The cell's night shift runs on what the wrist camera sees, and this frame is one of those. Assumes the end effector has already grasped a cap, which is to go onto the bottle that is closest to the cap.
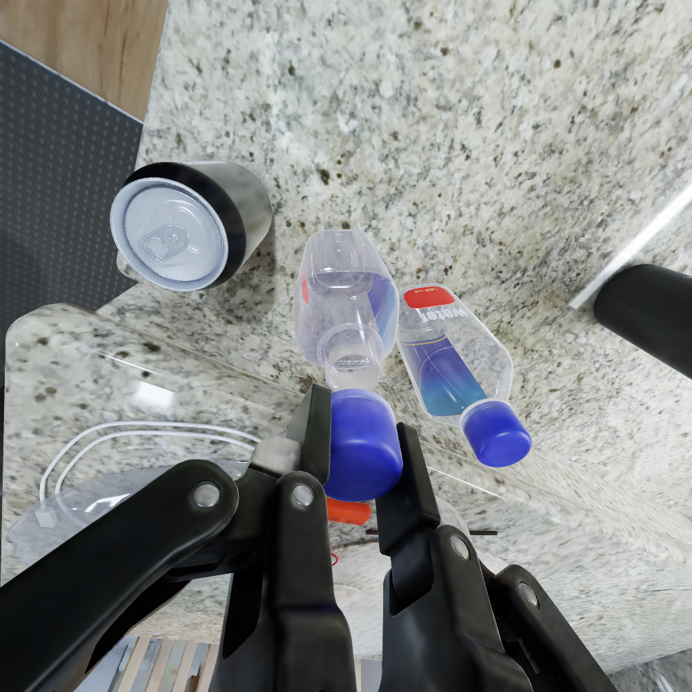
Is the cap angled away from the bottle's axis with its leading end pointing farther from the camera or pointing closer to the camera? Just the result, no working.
Farther
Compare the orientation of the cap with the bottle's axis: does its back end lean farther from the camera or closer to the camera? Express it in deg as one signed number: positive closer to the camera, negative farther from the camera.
3
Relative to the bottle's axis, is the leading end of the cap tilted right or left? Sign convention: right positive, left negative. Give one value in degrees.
3
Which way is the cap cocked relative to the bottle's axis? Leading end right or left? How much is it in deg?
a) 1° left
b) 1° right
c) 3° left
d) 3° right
d
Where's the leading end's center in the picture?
[353, 421]
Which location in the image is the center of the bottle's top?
[353, 375]
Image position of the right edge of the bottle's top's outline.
[381, 371]
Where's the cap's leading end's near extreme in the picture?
[349, 388]
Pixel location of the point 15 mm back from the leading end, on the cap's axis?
[354, 453]
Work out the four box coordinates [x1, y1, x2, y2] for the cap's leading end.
[311, 388, 394, 450]
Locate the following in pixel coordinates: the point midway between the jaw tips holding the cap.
[351, 421]
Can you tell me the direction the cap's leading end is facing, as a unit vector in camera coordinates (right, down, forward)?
[-0.01, -0.48, 0.88]
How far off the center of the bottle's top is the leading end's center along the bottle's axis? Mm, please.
27.3 mm
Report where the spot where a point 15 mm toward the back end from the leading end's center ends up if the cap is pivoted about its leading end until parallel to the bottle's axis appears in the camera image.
[356, 455]
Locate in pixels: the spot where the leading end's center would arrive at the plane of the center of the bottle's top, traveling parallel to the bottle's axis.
[348, 376]
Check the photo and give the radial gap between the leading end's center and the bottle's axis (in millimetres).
2.3
